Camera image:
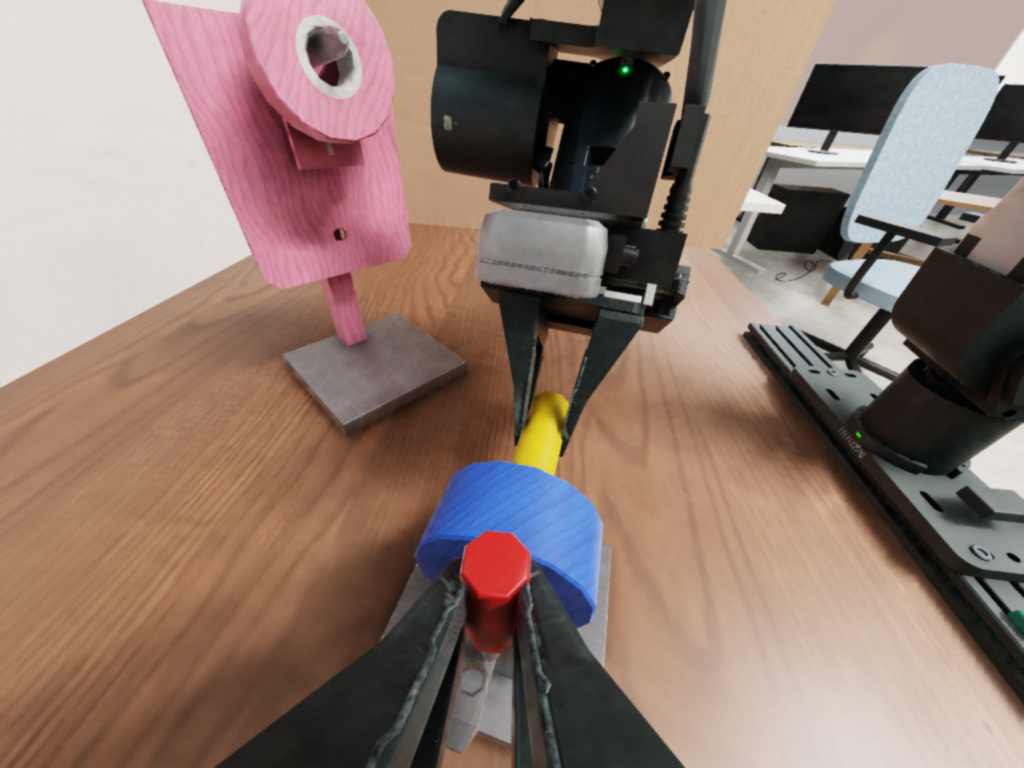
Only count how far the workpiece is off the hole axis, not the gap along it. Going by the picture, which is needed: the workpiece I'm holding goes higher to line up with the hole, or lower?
lower
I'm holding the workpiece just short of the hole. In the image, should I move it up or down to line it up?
down
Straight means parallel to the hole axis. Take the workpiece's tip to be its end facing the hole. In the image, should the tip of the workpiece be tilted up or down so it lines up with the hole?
up
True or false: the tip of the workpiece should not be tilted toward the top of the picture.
False
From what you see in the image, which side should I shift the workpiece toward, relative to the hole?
The left
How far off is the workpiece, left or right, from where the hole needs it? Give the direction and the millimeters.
5.5 mm right
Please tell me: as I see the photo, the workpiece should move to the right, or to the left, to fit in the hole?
To the left
